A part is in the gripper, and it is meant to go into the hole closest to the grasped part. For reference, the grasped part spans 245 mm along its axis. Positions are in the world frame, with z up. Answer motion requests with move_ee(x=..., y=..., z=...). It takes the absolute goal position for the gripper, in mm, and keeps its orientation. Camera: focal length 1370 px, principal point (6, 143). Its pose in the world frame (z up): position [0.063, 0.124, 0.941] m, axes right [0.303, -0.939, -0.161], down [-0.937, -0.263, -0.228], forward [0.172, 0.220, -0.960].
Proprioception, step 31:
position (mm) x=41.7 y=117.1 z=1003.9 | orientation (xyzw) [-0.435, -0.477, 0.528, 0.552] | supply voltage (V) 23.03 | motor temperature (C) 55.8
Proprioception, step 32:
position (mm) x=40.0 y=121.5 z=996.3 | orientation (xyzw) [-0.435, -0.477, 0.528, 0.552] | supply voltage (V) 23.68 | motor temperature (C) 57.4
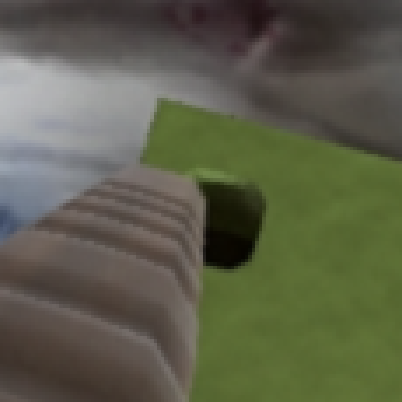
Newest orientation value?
[-0.435, -0.477, 0.528, 0.552]
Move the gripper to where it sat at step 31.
move_ee(x=41.7, y=117.1, z=1003.9)
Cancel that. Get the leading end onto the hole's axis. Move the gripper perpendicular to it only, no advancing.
move_ee(x=43.7, y=118.1, z=996.3)
